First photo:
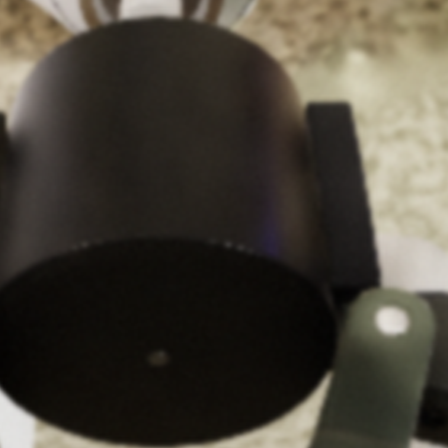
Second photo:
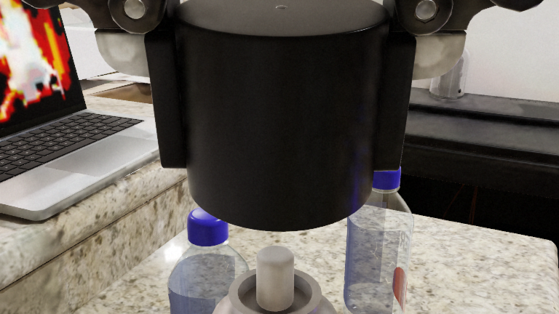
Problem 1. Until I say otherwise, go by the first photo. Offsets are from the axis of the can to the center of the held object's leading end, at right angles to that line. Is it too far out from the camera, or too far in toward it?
Too far out from the camera, 6.1 mm.

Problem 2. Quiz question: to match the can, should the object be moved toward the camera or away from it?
Toward it

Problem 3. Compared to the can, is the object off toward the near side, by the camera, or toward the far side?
Toward the far side, 6.1 mm.

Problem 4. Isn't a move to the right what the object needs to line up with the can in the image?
No

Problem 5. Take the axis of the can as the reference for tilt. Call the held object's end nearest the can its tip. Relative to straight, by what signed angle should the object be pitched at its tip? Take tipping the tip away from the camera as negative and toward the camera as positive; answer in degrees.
-8°

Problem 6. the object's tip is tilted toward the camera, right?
yes
